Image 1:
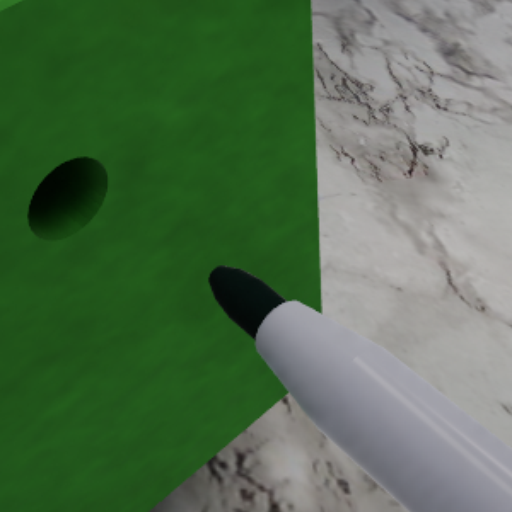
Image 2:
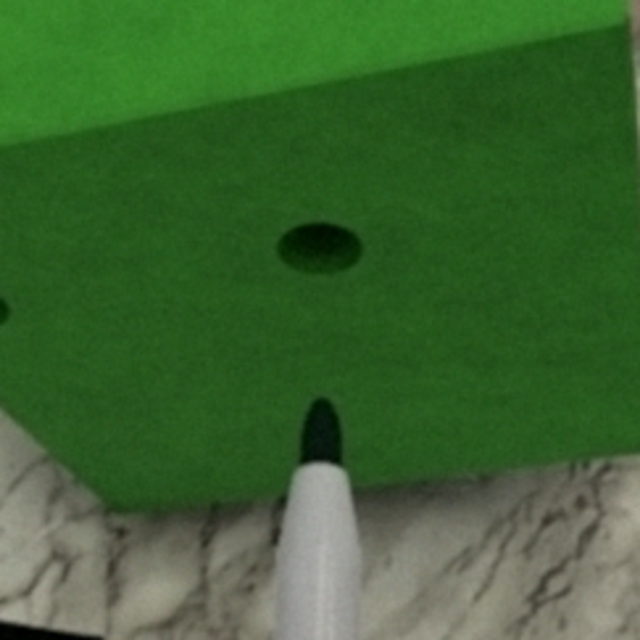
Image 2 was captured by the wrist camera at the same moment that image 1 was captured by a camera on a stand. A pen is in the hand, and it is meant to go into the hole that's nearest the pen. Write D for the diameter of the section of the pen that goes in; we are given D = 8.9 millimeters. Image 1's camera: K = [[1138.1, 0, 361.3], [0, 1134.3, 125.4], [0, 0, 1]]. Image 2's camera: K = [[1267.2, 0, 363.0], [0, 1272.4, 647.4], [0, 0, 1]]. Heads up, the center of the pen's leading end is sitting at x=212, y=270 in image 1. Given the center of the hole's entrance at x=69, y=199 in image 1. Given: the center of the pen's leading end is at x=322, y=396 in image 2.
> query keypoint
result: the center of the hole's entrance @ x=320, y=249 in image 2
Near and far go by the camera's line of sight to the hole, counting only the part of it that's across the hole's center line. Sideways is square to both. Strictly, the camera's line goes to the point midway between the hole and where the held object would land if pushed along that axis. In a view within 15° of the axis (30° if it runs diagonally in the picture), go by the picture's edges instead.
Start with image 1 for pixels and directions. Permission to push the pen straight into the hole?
No. Tilt the pen's back end 2 degrees toward the top of the picture, pivoting on its leading end. Shift the pen 3.0 mm toward the bottom of the picture and 2.6 mm to the far side. Then guide it straight in.
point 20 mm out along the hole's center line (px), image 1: x=197, y=301
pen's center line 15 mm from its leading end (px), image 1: x=327, y=367
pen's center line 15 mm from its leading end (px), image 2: x=319, y=531
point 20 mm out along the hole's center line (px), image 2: x=319, y=408
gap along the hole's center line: 20.8 mm
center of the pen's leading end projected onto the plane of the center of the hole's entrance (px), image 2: x=323, y=227
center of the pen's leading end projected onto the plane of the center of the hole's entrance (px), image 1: x=75, y=165
